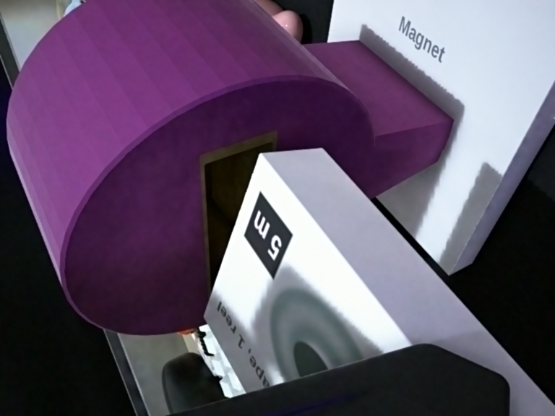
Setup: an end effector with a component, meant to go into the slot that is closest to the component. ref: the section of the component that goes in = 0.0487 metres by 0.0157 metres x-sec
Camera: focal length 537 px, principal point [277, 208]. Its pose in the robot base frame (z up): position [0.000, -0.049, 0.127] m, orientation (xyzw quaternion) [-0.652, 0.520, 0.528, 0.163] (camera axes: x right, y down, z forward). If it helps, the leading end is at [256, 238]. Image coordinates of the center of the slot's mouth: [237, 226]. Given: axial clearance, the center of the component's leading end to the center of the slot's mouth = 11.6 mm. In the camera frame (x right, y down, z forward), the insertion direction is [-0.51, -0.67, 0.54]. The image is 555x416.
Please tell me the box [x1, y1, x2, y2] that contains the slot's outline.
[204, 140, 273, 294]
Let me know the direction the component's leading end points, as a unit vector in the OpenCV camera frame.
[-0.50, -0.66, 0.55]
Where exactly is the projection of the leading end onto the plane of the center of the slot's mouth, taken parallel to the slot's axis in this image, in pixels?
[232, 203]
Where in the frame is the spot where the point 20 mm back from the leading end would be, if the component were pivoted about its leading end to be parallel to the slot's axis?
[305, 308]
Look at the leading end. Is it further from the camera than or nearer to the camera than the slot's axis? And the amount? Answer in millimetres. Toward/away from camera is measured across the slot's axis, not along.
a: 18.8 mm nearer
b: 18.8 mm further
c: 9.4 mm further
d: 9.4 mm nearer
d
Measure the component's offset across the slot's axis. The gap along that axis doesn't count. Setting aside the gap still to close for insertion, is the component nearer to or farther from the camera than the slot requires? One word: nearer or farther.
nearer
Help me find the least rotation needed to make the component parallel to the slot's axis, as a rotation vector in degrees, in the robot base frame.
[0, 0, -1]
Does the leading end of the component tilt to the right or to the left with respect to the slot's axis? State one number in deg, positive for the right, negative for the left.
0.2
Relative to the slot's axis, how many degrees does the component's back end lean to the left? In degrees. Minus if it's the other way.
0.2
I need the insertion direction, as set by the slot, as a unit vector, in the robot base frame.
[0.33, 0.94, 0.00]
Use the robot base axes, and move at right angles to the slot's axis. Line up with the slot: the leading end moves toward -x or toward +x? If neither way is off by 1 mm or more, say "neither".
-x
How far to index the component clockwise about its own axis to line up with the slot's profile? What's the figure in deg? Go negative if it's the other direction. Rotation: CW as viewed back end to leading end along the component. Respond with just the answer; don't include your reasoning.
-16.6
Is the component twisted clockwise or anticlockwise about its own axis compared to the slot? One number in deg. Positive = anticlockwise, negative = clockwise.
-16.6
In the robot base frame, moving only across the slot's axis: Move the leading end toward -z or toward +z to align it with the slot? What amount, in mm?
1.8 mm -z
